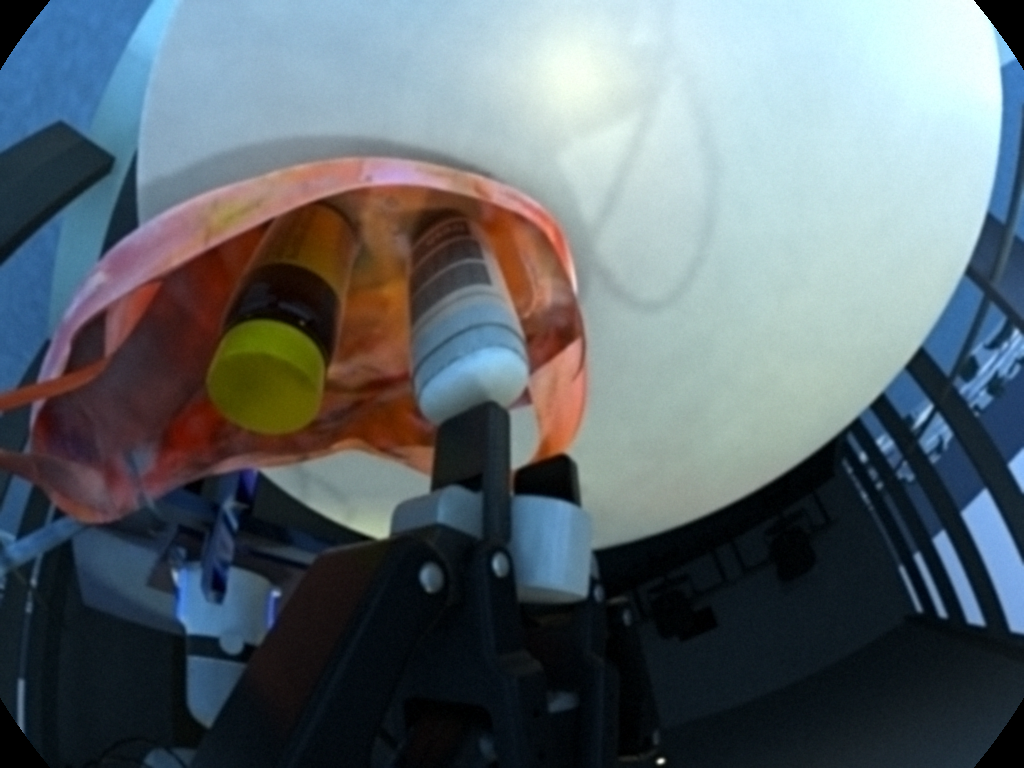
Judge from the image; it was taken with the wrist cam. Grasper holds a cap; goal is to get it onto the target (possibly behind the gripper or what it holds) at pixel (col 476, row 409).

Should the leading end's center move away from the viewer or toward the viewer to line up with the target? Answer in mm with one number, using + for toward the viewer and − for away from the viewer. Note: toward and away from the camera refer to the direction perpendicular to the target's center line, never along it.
2
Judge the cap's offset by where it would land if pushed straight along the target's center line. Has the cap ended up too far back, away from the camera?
Yes
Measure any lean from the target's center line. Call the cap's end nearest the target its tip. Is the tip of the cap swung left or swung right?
It's swung right.
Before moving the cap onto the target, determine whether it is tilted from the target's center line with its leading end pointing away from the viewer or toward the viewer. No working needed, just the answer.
Toward
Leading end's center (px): (512, 518)
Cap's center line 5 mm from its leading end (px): (509, 536)
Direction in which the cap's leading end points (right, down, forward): [0.13, -0.80, 0.58]
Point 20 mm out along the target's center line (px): (487, 462)
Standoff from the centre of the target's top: 38 mm
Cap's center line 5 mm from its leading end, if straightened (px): (516, 535)
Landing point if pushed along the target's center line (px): (488, 411)
